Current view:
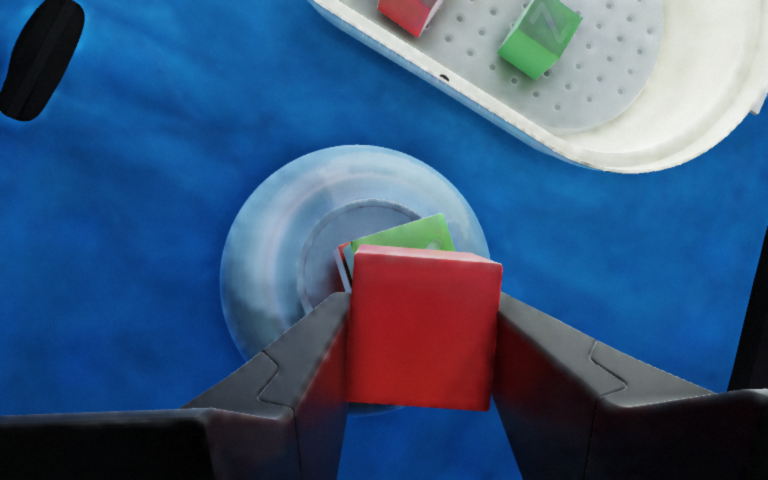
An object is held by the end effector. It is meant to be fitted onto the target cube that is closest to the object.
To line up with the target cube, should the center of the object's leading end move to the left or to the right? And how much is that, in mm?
right, 3.7 mm

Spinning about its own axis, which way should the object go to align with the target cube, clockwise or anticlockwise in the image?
It should go anticlockwise.
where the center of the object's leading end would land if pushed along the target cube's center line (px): [401, 303]
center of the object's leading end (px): [411, 305]

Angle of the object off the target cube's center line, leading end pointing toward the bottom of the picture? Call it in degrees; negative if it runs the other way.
-8.3

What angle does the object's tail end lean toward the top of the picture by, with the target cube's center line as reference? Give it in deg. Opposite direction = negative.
-8.3

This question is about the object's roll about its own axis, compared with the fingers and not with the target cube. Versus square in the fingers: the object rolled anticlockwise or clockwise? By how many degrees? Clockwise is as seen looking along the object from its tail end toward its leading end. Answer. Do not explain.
clockwise, 6.4 degrees
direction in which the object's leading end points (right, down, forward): [-0.02, -0.05, 1.00]

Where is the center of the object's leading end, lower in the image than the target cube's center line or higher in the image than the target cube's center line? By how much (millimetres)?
lower, 8.2 mm

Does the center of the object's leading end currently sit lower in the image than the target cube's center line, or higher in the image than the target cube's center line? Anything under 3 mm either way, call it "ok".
lower
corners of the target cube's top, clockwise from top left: [349, 241], [443, 211], [476, 307], [382, 341]
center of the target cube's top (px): [413, 275]

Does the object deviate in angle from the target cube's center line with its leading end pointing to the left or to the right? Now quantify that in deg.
right, 8.2 degrees

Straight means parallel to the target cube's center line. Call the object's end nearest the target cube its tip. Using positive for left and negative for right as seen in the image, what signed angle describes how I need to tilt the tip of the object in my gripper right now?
8.2°

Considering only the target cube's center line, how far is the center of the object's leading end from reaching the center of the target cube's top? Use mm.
Hard to tell from nearly end-on: about 1 to 15 mm. A look from the side would help.
